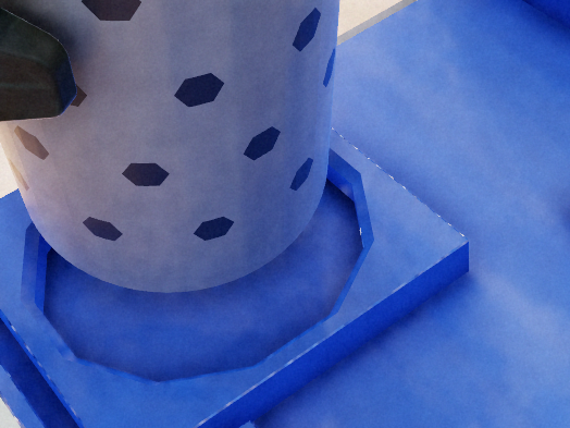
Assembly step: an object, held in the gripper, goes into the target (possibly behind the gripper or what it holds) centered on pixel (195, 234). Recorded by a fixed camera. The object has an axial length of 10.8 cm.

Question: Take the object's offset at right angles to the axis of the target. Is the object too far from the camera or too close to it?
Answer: Too far from the camera, by 12 mm.

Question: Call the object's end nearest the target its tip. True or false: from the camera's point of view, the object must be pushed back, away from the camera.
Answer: False

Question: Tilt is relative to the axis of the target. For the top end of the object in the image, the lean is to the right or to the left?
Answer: right

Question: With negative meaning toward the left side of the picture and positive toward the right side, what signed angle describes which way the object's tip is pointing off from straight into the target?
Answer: -5°

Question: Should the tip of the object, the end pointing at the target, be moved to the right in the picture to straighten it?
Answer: Yes

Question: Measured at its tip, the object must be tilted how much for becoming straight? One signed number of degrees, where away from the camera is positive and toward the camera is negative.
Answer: -14°
